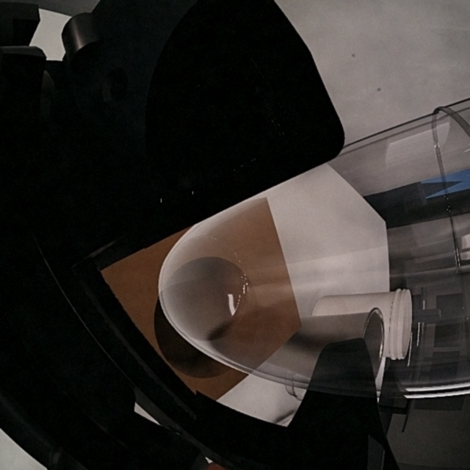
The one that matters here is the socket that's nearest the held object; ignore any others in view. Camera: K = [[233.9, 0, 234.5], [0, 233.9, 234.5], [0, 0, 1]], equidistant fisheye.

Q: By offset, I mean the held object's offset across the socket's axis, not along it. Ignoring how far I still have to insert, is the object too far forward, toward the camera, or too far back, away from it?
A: It's too far forward.
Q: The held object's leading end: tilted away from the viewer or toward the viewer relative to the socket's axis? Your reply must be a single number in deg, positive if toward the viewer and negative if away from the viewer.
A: 2
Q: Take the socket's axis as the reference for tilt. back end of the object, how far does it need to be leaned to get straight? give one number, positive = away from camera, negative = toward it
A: -2°
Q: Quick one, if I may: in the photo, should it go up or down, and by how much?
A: Down, 18.8 mm
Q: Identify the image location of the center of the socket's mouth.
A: [213, 319]
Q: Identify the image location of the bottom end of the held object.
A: [206, 288]
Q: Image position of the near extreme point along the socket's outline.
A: [154, 311]
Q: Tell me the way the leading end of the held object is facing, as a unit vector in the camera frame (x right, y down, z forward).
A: [-0.67, 0.21, 0.71]
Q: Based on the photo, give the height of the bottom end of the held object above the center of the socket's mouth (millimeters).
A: 5.7
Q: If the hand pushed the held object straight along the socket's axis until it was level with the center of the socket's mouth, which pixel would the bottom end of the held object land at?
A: [201, 288]
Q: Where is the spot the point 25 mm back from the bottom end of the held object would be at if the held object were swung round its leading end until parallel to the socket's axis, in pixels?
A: [231, 289]
